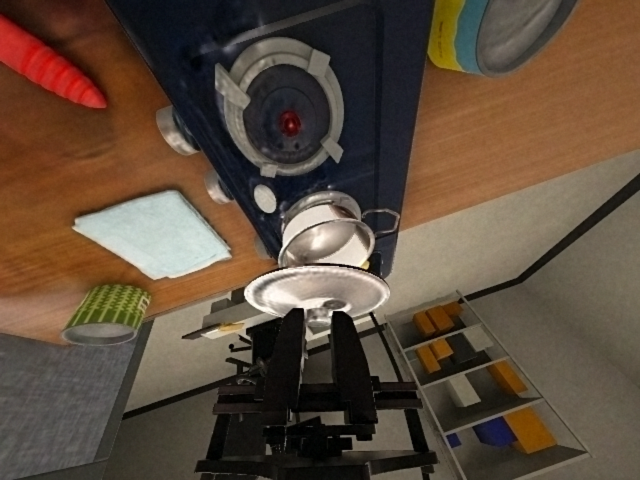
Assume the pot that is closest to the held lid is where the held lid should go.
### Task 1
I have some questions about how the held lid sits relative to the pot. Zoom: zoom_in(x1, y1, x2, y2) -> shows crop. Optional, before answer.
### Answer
zoom_in(120, 80, 450, 410)
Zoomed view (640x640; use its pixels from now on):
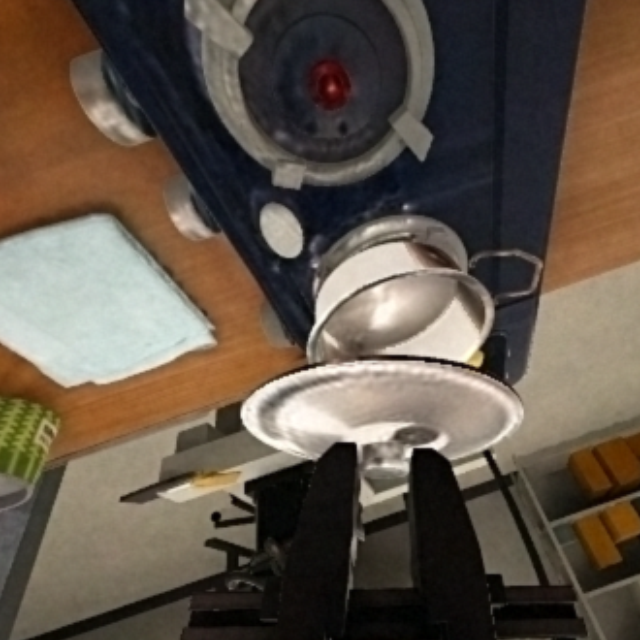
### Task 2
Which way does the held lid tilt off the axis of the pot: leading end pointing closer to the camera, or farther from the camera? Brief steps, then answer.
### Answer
Leading end at (384, 423)
10 mm back along its center line: (384, 452)
If it were straight, that would be at (391, 450)
The difference has a component of 0.6 px farther from the camera
At about 1.18 px/mm, that's 0.6 / 1.18 = 0.5 mm
Its back end leans asin(0.5 / 10) = 3° that way, so its leading end points closer to the camera
Answer: closer
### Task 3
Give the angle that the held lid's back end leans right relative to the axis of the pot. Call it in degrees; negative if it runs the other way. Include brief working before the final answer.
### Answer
Leading end at (384, 423)
10 mm back along its center line: (384, 452)
If it were straight, that would be at (391, 450)
The difference has a component of 7.5 px left
At about 2.98 px/mm, that's 7.5 / 2.98 = 2.5 mm
Its back end leans asin(2.5 / 10) = 14° that way, so its leading end points right
Answer: -14
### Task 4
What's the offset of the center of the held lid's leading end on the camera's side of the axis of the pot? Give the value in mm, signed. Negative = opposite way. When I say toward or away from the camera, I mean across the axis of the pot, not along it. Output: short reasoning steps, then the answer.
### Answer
Leading end at (384, 423), pot at (403, 345)
Gap along the axis ≈ 45.7 mm
Pushed straight on, it lands at (359, 328)
Its miss has a component of 29.7 px closer to the camera
Scale that way ≈ 1.34 px/mm
Offset = 29.7 / 1.34 = 22.2 mm
Answer: 22.2
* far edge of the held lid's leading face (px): (403, 461)
